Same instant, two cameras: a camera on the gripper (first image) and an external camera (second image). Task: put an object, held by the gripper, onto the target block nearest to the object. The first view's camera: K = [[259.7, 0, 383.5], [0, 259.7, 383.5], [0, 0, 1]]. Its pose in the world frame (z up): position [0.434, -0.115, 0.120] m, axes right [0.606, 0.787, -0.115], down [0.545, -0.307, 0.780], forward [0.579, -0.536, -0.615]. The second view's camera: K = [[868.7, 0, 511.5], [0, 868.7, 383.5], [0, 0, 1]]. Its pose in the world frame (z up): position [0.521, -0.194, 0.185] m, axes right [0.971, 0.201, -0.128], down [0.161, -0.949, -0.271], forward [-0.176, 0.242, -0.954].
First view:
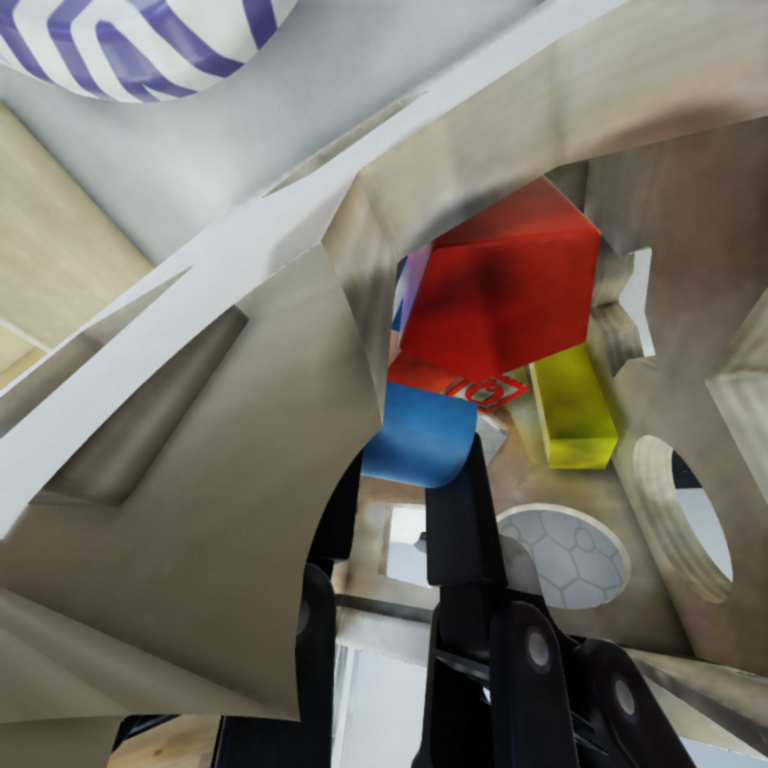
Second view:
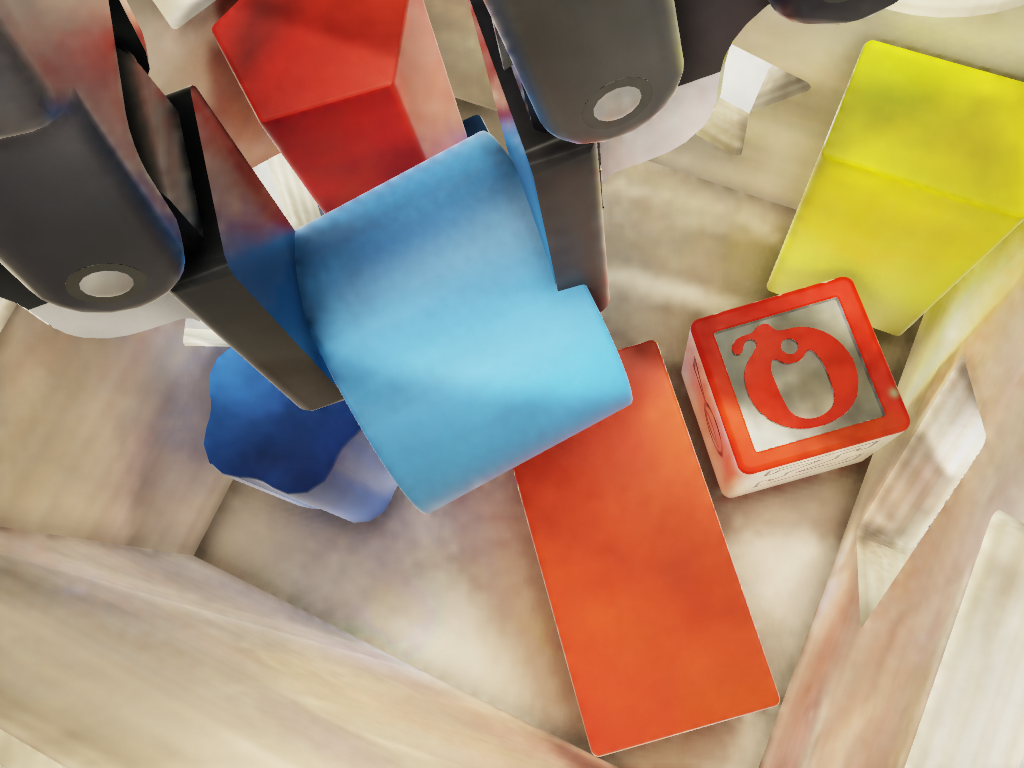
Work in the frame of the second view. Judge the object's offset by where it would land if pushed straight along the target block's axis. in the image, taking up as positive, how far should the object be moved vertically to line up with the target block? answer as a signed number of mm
-24.9 mm
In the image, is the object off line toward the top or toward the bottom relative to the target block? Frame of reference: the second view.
Toward the top
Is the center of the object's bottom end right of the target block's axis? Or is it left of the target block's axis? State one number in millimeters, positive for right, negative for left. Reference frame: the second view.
-21.6
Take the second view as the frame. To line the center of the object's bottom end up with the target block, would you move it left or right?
right
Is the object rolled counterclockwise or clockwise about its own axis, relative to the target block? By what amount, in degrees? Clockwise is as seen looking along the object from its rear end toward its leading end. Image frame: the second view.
12° counterclockwise
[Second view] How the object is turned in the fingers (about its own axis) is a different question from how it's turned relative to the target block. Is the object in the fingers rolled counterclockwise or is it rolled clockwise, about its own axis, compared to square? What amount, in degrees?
11° counterclockwise
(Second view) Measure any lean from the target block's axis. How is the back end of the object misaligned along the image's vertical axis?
Tilted down
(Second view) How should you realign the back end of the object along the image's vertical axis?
Tilt it up
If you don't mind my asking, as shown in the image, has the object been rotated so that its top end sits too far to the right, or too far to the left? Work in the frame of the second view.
Its top end sits 2° too far to the right.
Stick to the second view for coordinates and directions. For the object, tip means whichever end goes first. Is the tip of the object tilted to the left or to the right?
The tip is tilted to the left.
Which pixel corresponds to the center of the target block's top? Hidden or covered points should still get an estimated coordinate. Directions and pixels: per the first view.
(403, 393)
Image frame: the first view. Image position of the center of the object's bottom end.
(400, 423)
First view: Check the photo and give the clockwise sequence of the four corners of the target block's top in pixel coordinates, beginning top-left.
(406, 343), (467, 370), (400, 427), (354, 411)
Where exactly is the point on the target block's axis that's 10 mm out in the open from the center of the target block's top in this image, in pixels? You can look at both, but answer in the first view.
(401, 410)
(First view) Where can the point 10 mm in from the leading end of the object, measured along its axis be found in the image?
(397, 453)
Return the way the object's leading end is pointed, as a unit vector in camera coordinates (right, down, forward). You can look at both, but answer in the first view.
[0.13, -0.82, 0.56]
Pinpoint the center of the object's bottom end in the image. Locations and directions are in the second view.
(455, 321)
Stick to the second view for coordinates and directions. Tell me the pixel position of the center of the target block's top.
(626, 535)
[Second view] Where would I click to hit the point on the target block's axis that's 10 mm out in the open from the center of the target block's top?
(626, 528)
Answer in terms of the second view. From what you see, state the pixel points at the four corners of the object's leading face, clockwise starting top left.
(291, 247), (484, 144), (634, 402), (424, 516)
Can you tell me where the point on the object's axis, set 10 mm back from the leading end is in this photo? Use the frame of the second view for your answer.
(442, 298)
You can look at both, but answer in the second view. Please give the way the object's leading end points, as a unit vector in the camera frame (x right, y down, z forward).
[0.10, 0.22, 0.97]
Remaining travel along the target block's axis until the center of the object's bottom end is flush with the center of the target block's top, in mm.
36.0 mm
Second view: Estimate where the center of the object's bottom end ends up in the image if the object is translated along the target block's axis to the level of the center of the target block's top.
(495, 392)
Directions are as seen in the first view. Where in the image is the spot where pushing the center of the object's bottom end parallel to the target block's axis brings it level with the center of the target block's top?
(407, 346)
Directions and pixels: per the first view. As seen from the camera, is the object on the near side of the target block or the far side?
near
